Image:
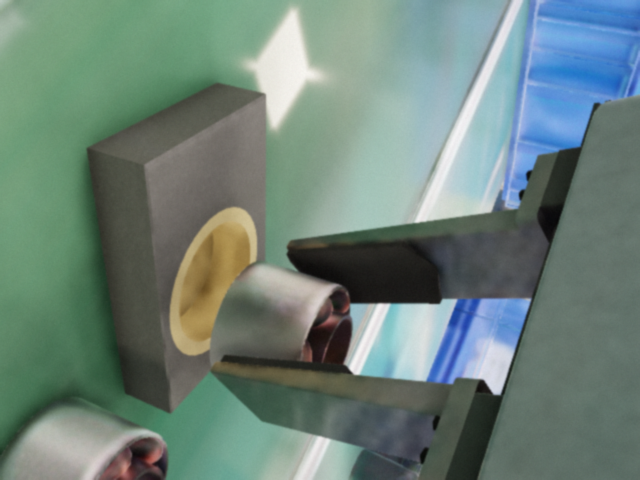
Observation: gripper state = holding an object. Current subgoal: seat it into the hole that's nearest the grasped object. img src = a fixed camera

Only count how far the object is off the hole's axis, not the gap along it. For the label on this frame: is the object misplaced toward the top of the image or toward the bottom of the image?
Bottom

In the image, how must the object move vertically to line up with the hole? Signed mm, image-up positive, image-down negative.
+9.7 mm
